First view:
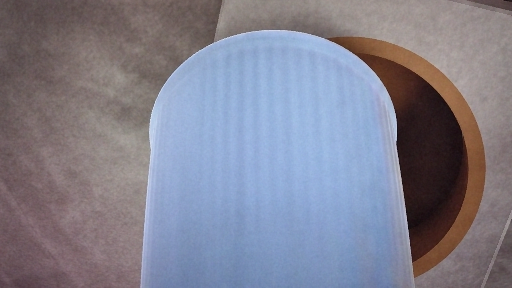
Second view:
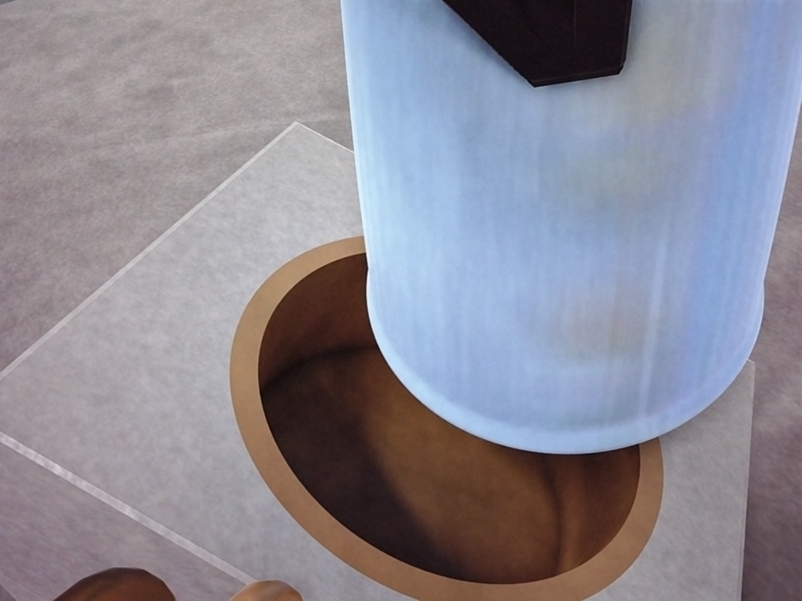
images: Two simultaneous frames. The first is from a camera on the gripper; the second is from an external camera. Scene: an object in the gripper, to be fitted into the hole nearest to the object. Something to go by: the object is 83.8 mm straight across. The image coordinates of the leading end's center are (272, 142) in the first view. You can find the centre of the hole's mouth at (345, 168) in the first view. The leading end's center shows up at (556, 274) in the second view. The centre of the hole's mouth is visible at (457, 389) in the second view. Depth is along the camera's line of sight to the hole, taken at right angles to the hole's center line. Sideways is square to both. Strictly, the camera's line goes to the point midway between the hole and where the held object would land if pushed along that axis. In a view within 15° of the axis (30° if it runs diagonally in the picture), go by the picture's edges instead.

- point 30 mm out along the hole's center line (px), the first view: (332, 192)
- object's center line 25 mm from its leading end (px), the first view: (273, 190)
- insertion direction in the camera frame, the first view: [0.29, -0.21, 0.93]
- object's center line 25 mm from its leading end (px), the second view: (559, 200)
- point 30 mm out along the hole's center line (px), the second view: (514, 294)
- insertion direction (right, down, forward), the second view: [-0.30, 0.67, 0.67]
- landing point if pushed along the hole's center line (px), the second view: (517, 335)
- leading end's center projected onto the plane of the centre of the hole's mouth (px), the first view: (287, 131)

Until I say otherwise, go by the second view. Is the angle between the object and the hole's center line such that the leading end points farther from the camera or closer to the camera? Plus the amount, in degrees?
23 degrees farther

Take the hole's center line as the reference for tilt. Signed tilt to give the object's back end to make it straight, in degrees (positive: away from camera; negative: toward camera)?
+23°

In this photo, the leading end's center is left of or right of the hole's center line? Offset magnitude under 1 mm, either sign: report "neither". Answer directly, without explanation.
right

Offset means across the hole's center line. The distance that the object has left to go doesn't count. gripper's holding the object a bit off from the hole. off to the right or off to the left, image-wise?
to the right

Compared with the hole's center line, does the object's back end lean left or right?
left

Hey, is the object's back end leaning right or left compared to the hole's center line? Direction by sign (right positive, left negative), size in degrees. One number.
-17

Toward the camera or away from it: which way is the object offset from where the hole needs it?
Away

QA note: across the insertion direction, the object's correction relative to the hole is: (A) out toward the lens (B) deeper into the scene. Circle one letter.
A

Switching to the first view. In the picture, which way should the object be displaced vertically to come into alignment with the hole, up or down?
Down

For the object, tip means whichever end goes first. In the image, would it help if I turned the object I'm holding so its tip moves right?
Yes

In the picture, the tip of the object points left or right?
left
